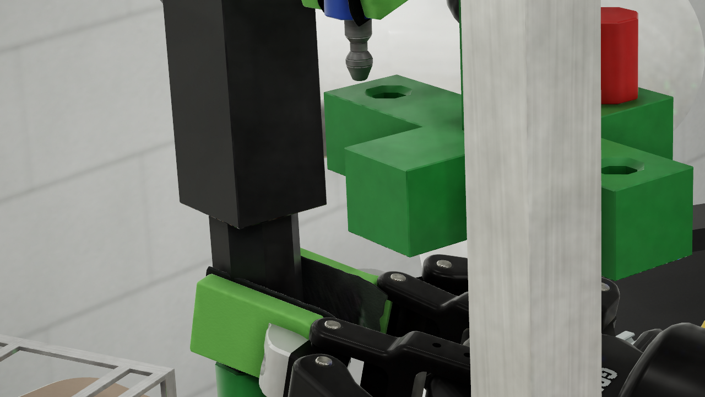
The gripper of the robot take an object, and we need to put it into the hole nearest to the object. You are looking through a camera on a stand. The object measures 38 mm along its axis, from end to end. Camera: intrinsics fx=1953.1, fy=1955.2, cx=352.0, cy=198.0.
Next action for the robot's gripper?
Tilt the object's tail end 2° toward the camera, pivoting on its lower end. Move the object 7 mm right. Then slide it straight in.
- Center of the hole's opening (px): [388, 91]
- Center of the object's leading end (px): [359, 79]
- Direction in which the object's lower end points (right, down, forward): [0.03, 0.96, 0.29]
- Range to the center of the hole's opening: 50.0 cm
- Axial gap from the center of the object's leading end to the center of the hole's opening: 3 mm
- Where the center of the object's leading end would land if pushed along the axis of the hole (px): [360, 92]
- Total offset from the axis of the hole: 7 mm
